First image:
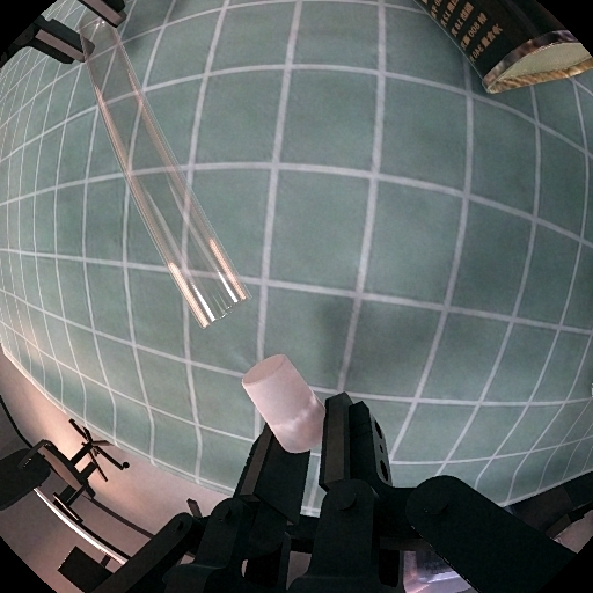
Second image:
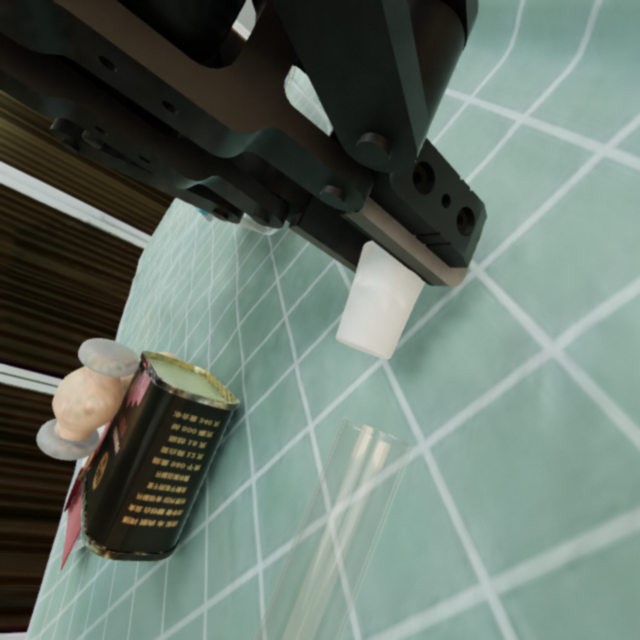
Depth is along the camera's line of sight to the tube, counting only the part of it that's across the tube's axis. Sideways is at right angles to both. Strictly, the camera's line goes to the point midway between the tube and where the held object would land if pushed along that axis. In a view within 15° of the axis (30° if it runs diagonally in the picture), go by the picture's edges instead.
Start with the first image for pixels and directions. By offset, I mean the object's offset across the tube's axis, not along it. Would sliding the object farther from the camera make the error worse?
No
